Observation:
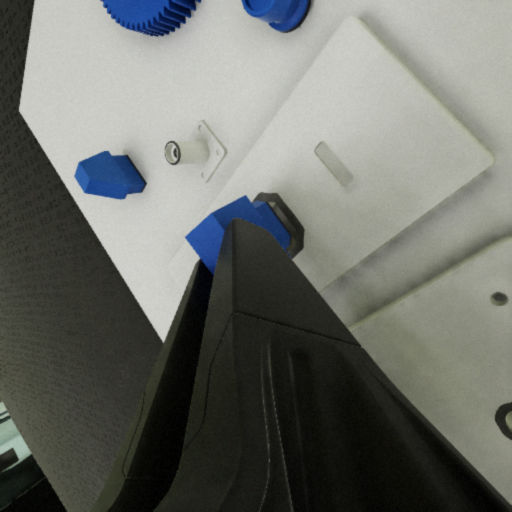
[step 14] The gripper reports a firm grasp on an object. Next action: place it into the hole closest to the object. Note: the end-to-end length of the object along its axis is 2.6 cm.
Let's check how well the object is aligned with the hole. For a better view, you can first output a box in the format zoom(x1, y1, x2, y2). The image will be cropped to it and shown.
zoom(210, 160, 350, 300)
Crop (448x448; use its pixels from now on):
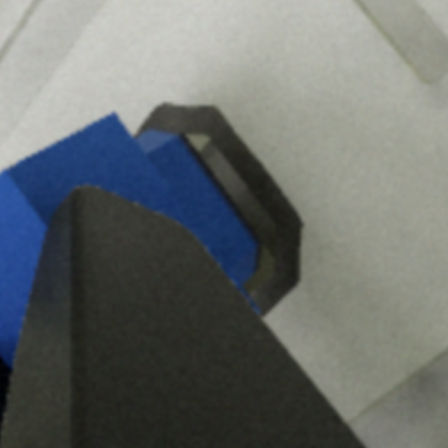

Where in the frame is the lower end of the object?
[194, 207]

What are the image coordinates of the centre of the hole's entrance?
[212, 209]

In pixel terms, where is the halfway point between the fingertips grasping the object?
[74, 283]

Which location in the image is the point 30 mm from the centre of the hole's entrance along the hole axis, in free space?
[9, 276]

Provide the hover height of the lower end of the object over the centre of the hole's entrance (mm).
7.5

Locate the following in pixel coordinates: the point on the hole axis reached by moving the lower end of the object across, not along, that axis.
[170, 223]

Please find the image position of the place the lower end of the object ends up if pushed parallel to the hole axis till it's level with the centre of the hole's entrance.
[236, 193]

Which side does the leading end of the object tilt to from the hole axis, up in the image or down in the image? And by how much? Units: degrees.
10° up

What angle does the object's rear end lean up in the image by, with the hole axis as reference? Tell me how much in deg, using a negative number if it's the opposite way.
-10

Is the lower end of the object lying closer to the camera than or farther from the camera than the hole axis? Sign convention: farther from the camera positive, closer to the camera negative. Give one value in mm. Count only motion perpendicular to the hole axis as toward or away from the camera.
-3.4
